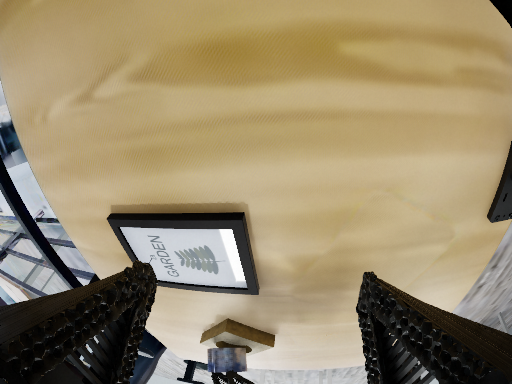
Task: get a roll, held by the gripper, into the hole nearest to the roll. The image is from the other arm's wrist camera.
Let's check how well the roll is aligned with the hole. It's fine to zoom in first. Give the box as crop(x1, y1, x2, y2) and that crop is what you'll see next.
crop(170, 284, 270, 384)
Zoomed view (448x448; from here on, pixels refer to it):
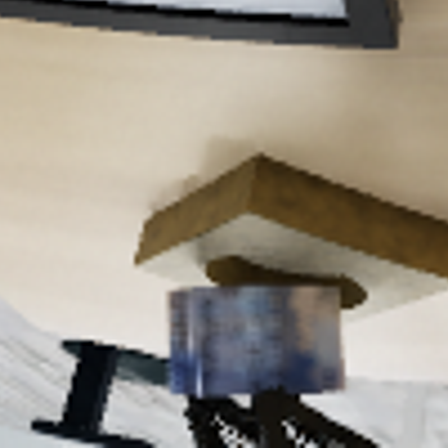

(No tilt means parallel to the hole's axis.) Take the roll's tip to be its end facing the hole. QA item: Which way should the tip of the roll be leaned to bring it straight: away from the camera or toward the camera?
The tip should be leaned 13° away from the camera.

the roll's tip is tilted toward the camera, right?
yes
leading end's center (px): (253, 291)
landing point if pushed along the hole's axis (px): (258, 267)
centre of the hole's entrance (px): (284, 285)
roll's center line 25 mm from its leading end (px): (255, 340)
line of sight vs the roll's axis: 86 degrees
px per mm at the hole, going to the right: 2.0
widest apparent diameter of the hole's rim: 167 px
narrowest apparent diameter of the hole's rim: 48 px

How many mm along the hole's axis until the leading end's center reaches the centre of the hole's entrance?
Hard to tell from this far: probably 0 to 47 mm. A closer look would help.
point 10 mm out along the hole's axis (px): (281, 302)

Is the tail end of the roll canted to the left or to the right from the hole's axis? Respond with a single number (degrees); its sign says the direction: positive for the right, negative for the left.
13

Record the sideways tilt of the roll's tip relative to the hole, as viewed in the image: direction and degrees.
Left, 13°
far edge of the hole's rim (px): (279, 307)
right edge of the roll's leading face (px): (339, 289)
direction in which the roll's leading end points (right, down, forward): [-0.08, -0.74, 0.67]
